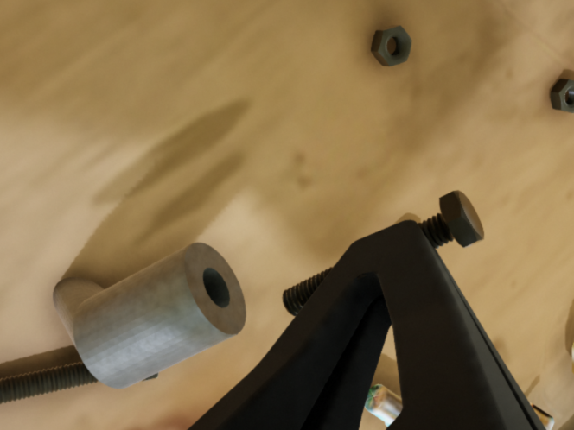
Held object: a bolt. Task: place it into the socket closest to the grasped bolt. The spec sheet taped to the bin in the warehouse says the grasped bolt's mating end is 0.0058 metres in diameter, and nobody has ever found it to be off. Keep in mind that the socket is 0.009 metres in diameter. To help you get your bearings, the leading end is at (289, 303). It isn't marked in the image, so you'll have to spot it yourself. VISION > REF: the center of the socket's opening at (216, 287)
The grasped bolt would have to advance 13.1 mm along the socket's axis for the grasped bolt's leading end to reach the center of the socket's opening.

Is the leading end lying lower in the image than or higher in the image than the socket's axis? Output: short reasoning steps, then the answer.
Leading end at (289, 303), socket at (216, 287)
Gap along the axis ≈ 13.1 mm
Pushed straight in, it lands at (236, 329)
Its miss has a component of 46.4 px toward the bottom of the picture
Scale that way ≈ 4.87 px/mm
Offset = 46.4 / 4.87 = 9.5 mm
Answer: Lower

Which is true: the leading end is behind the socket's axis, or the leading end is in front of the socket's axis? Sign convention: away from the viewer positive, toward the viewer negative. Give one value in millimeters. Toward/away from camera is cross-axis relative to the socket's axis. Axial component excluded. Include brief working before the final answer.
Leading end at (289, 303), socket at (216, 287)
Gap along the axis ≈ 13.1 mm
Pushed straight in, it lands at (236, 329)
Its miss has a component of 0.4 px away from the viewer
Scale that way ≈ 2.3 px/mm
Offset = 0.4 / 2.3 = 0.2 mm
Answer: +0.2
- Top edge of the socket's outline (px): (207, 267)
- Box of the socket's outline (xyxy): [202, 267, 229, 307]
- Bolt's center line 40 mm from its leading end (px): (466, 216)
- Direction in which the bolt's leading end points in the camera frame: [-0.82, 0.45, 0.35]
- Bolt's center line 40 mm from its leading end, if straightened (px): (469, 217)
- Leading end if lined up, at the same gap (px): (268, 261)
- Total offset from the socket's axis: 9.5 mm
